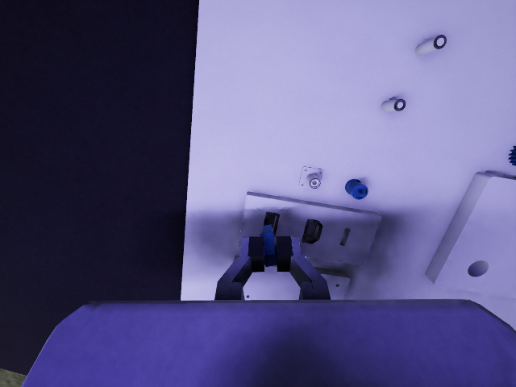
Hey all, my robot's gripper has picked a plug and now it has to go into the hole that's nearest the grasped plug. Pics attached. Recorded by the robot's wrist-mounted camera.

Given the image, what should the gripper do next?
Swing the plug's rear end 6.9° closer to the camera, pivoting on its leading end. Roll it 24.2° clockwise, as seen from its rear end. Move the plug 1.0 mm right and 4.1 mm farther from the camera. Then push it straight in.
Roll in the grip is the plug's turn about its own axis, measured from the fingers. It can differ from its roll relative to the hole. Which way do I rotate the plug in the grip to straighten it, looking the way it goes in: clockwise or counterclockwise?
clockwise
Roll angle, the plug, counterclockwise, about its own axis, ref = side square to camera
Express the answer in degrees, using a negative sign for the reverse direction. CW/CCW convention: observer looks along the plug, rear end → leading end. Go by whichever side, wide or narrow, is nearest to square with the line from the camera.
12.9
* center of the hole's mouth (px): (270, 225)
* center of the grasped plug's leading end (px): (269, 235)
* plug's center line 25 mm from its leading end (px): (270, 258)
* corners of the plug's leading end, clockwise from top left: (262, 225), (271, 224), (276, 243), (268, 245)
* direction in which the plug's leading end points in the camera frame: [0.04, -0.45, 0.89]
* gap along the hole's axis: 23.8 mm
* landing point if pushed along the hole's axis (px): (269, 220)
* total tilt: 7.1°
